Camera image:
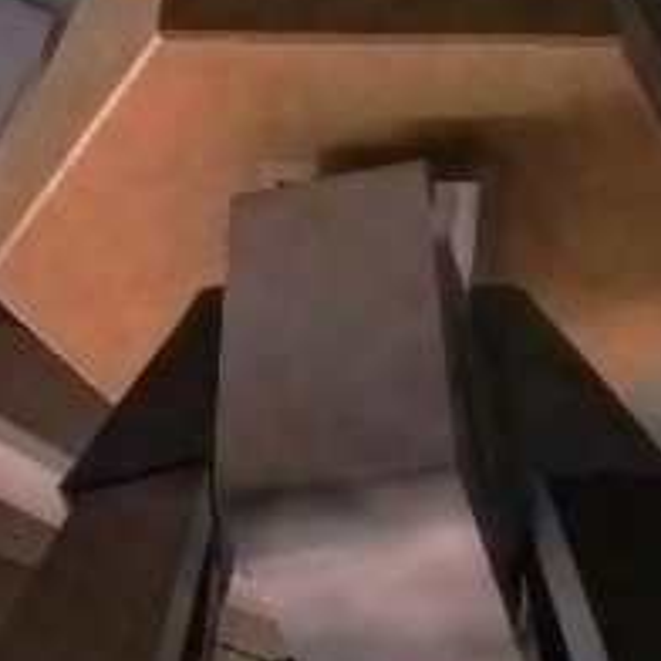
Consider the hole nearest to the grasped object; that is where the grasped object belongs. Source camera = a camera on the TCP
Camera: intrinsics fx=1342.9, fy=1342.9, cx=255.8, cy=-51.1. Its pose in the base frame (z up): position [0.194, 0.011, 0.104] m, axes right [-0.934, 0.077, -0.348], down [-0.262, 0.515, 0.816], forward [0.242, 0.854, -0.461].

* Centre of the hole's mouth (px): (368, 290)
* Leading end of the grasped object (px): (366, 282)
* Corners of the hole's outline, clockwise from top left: (271, 180), (484, 183), (452, 384), (269, 381)
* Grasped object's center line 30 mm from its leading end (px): (379, 531)
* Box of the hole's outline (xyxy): [269, 180, 484, 384]
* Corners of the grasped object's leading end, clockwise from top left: (230, 187), (423, 151), (488, 367), (317, 394)
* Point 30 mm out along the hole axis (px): (383, 531)
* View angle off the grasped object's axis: 49.6°
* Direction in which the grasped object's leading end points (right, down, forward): [0.03, -0.58, 0.81]
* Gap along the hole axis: 5.3 mm
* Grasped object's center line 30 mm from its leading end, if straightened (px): (381, 540)
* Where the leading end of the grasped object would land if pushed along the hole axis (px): (364, 244)
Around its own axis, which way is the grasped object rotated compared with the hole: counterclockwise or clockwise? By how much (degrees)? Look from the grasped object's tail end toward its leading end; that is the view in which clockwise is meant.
Counterclockwise, 16.2°
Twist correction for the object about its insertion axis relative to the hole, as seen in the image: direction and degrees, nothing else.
clockwise 16.2°
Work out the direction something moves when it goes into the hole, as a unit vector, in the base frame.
[0.34, 0.35, -0.87]
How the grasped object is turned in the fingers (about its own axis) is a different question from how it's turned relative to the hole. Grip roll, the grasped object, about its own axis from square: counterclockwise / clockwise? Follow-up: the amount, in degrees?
Counterclockwise, 15.2°
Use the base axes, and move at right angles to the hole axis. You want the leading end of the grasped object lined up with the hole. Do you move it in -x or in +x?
-x
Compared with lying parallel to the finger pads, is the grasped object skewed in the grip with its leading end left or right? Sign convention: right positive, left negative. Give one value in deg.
-0.3
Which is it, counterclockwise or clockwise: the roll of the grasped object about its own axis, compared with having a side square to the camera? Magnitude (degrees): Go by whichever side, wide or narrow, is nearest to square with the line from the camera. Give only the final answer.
Counterclockwise, 11.4°
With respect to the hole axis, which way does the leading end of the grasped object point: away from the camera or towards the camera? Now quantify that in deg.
Away, 3.0°
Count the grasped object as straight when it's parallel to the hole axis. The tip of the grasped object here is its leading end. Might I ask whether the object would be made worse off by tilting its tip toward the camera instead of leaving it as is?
No
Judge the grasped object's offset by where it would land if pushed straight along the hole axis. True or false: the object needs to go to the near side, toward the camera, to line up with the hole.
False
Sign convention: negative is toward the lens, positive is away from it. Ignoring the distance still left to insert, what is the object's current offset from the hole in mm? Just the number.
-8.4
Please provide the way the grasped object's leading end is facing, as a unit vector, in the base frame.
[0.32, 0.40, -0.86]
